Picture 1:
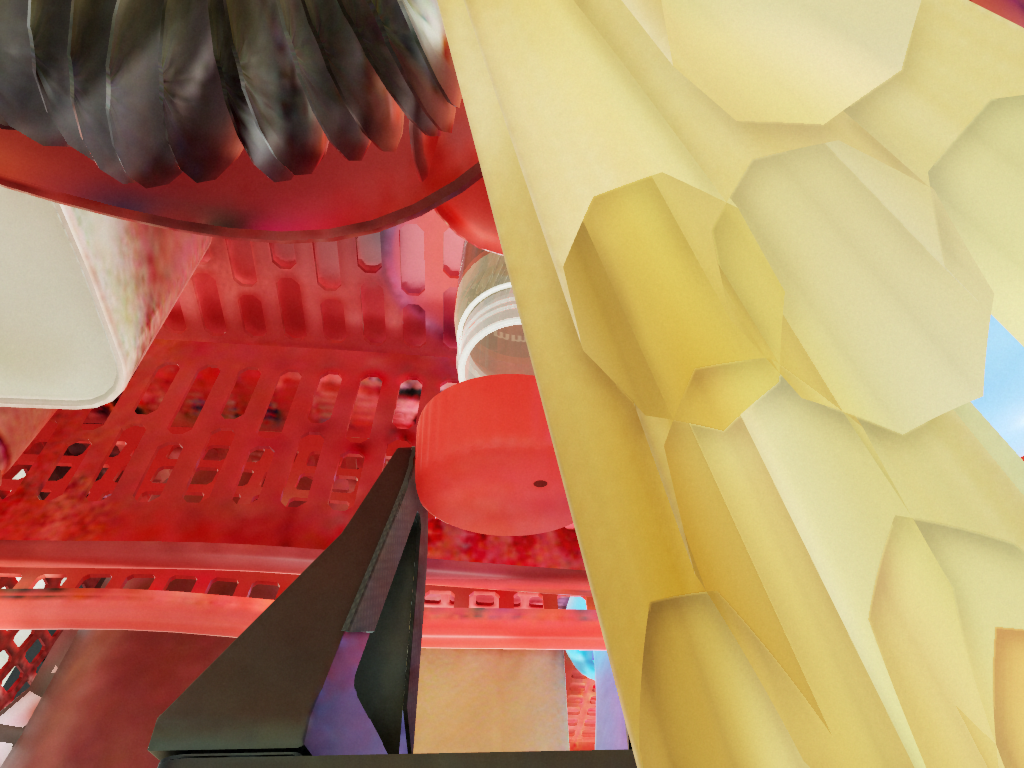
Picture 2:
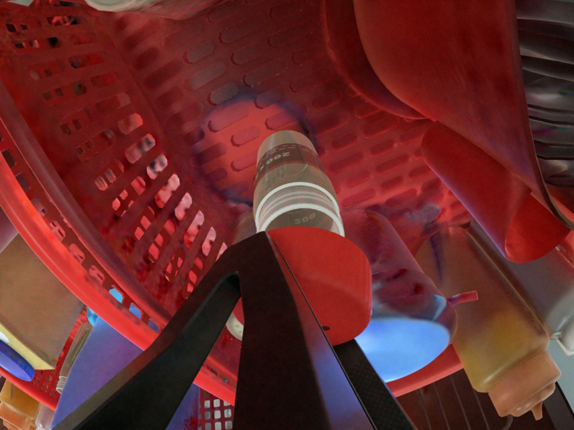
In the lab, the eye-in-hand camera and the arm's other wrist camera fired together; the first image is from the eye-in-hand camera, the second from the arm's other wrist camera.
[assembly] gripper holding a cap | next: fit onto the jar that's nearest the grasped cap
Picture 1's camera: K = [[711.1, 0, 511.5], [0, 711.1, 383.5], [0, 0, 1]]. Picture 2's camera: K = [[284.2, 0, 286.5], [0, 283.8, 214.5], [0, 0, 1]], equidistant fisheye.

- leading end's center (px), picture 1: (510, 431)
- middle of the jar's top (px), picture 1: (524, 375)
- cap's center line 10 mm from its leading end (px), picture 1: (510, 468)
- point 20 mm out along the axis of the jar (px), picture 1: (525, 427)
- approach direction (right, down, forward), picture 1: [0.01, -0.61, 0.79]
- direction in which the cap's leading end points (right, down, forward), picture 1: [0.00, -0.79, 0.62]
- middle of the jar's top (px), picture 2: (301, 242)
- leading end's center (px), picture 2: (304, 275)
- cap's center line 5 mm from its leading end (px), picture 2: (303, 287)
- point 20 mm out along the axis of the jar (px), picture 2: (308, 278)
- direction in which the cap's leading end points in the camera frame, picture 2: [0.15, -0.62, 0.77]
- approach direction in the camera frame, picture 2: [-0.06, -0.52, 0.85]
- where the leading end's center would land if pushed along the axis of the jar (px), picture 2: (298, 236)
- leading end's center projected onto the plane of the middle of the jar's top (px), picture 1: (511, 375)

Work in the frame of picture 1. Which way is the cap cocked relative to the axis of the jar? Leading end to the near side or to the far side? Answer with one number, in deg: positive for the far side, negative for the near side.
-14.1

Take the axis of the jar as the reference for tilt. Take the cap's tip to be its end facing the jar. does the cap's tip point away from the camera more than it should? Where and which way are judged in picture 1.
no

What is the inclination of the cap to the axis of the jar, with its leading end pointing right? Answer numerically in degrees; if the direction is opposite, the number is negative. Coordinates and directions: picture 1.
-0.8

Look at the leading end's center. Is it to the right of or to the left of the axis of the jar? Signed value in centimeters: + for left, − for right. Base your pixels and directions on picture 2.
0.09

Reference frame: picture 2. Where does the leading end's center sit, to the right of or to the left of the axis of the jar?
left

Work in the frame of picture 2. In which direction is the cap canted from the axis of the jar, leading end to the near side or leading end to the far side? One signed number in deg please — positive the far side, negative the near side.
-5.5

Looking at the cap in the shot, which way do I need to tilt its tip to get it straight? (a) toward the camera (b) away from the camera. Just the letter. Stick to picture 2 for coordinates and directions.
b
